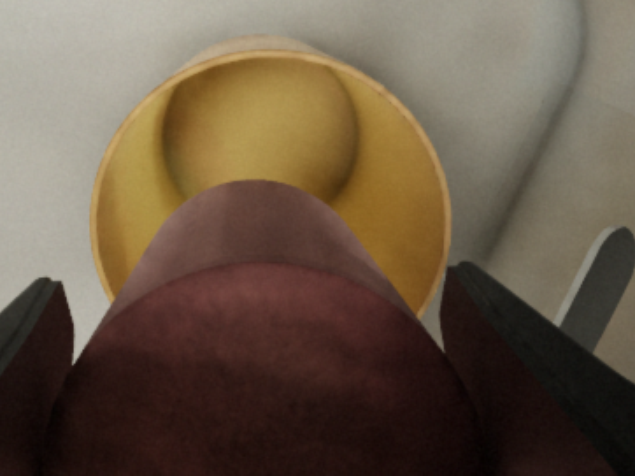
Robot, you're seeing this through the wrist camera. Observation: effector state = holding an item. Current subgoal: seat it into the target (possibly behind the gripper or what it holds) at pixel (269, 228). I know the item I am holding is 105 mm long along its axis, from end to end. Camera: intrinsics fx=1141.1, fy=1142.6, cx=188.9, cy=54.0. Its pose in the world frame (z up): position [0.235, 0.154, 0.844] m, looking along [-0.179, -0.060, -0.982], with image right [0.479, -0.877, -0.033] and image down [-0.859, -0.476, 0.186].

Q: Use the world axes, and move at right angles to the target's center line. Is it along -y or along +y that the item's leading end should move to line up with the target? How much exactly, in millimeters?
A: 1.4 mm -y

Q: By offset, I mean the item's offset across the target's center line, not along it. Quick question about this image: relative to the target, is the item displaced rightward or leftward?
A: It's displaced leftward.

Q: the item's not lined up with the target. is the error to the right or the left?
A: to the left

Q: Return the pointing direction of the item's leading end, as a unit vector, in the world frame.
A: [-0.18, -0.12, -0.98]

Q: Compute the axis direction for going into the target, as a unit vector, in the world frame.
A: [0.00, 0.00, -1.00]

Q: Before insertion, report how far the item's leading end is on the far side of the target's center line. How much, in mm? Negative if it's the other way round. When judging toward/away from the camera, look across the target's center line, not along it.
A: 3.5

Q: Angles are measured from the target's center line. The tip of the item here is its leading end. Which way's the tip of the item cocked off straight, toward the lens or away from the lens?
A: Away

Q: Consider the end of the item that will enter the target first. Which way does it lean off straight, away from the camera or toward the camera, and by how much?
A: Away from the camera, 12.5°
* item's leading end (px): (254, 296)
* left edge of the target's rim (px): (97, 241)
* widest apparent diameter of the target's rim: 348 px
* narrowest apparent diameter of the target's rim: 329 px
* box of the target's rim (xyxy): [96, 58, 442, 388]
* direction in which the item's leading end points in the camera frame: [0.05, 0.03, 1.00]
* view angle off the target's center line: 19.4°
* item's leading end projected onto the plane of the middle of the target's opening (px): (251, 245)
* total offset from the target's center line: 5.4 mm
